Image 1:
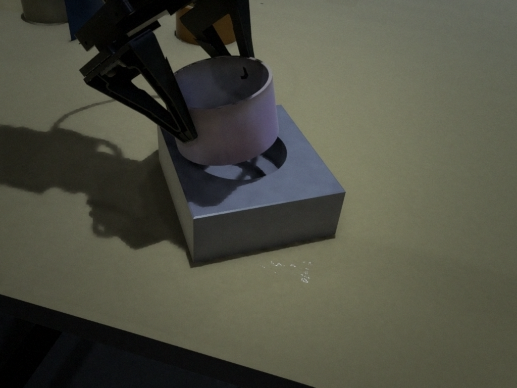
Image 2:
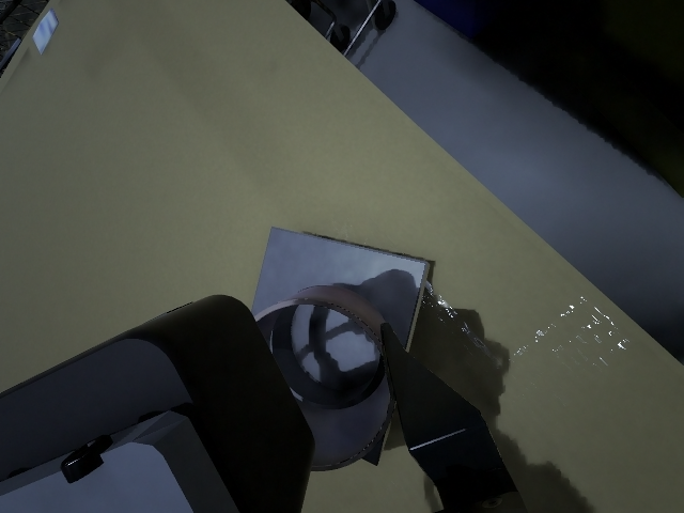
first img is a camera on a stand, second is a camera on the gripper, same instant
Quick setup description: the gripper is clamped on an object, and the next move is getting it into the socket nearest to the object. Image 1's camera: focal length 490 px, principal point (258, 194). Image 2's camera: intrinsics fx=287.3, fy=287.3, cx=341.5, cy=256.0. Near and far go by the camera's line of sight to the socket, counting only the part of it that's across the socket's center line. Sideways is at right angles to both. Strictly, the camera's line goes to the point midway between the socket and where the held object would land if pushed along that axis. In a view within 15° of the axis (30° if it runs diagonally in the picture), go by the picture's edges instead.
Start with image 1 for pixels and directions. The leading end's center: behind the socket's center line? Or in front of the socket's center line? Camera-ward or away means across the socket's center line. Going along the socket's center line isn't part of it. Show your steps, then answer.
Image 1: leading end at (227, 134), socket at (237, 149)
Image 2: leading end at (327, 349), socket at (322, 344)
Let g be the gap along the axis, d the offset away from image 1's camera, and s the offset to the right in image 1
s ≈ -8.8 mm
In image 1 it looks 10.9 mm out along the axis: 0.82 g + 0.57 d + 0.01 s = 10.9
In image 2 it looks -1.3 mm out along the axis: 0.44 g + 0.81 d + 0.4 s = -1.3
Solving: g = 18.5 mm, d = -7.3 mm
Answer: In front
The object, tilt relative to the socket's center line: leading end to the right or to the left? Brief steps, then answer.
Leading end at (227, 134)
30 mm back along its center line: (221, 101)
If it were straight, that would be at (229, 101)
The difference has a component of 8.0 px to the left
At about 1.32 px/mm, that's 8.0 / 1.32 = 6.1 mm
Its rear end leans asin(6.1 / 30) = 12° that way, so its leading end points to the right
Answer: Right
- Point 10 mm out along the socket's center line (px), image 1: (238, 138)
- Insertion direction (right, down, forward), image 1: [-0.08, 0.77, 0.64]
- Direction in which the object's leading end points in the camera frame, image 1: [0.13, 0.76, 0.64]
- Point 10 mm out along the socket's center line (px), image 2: (316, 347)
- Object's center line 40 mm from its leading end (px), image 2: (311, 378)
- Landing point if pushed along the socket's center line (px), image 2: (337, 343)
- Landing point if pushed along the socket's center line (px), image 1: (226, 153)
